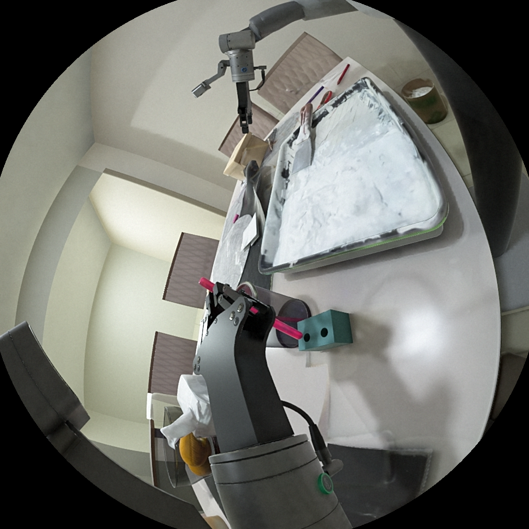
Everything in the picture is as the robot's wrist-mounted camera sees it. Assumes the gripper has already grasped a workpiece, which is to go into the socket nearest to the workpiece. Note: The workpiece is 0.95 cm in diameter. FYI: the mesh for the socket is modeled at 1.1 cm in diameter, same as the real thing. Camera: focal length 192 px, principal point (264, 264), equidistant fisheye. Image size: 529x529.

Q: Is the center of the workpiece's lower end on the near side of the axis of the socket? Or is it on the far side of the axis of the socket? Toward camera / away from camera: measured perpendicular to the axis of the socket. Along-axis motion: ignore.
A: Far side

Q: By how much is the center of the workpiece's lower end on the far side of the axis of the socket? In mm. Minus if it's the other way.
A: 3

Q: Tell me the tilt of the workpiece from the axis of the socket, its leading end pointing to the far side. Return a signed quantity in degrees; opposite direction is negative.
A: -8

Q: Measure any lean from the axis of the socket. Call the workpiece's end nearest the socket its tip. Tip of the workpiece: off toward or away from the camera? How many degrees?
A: Toward, 8°

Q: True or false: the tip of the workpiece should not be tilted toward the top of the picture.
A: False

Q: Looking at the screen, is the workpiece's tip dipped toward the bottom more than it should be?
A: Yes

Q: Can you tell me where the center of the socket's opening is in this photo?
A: (306, 337)

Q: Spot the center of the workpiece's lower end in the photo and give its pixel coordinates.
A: (300, 336)

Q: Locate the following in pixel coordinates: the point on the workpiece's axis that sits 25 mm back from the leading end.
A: (284, 328)

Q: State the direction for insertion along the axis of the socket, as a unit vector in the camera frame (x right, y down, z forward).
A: [0.84, 0.30, 0.46]

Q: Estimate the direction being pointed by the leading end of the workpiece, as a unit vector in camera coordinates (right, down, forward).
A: [0.82, 0.53, 0.23]

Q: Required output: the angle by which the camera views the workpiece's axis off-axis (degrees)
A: 57

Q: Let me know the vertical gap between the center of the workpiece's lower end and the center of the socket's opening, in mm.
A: 7

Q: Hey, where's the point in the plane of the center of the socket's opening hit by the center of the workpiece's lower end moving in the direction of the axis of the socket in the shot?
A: (305, 336)
